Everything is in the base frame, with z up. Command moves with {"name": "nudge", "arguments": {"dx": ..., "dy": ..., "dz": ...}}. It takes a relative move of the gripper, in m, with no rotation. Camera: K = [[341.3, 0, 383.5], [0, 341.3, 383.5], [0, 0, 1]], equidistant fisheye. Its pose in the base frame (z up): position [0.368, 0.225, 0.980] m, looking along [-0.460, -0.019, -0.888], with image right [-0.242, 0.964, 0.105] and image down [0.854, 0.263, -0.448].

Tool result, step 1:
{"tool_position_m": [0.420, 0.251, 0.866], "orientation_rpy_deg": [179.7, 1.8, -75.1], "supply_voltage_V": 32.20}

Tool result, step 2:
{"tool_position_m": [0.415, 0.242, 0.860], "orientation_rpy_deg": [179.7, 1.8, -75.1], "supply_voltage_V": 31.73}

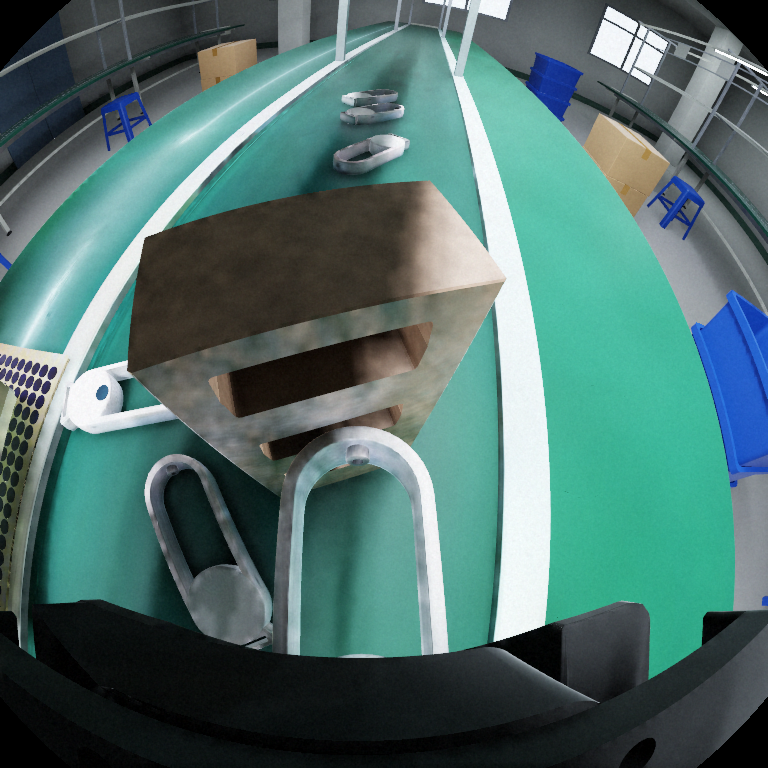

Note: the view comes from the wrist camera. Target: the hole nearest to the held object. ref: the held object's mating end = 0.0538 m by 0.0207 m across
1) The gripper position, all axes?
[0.415, 0.242, 0.860]

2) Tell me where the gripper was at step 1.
[0.420, 0.251, 0.866]

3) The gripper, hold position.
{"name": "nudge", "arguments": {"dx": 0.000, "dy": 0.000, "dz": 0.000}}
